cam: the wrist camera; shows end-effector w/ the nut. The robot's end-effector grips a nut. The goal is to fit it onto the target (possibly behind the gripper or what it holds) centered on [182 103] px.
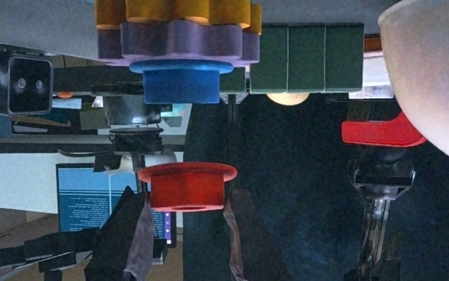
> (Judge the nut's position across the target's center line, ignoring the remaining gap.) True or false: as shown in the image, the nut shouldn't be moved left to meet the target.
False

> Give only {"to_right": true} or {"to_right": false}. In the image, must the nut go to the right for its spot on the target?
{"to_right": false}

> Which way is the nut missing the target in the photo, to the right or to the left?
It's missing it to the right.

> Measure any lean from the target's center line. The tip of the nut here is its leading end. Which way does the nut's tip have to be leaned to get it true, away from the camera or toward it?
Toward
